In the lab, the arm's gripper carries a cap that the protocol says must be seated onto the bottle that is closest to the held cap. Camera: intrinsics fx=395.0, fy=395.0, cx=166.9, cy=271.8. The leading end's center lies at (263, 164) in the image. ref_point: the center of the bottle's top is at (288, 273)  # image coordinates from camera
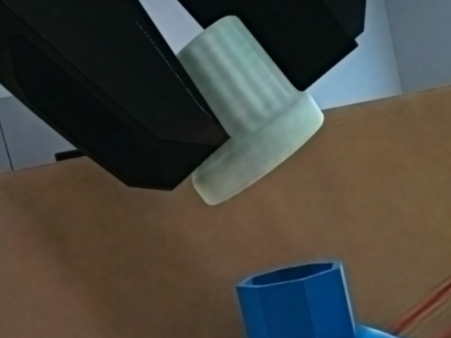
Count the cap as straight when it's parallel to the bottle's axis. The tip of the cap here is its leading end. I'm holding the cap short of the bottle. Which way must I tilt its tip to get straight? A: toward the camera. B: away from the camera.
A
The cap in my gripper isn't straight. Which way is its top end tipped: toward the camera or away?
Toward the camera.
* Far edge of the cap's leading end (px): (257, 160)
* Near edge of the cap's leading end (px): (272, 170)
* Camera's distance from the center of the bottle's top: 8.1 cm
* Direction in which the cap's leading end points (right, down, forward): [0.62, 0.76, 0.19]
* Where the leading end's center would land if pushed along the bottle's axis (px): (288, 273)
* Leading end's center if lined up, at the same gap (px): (263, 165)
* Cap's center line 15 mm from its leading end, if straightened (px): (245, 86)
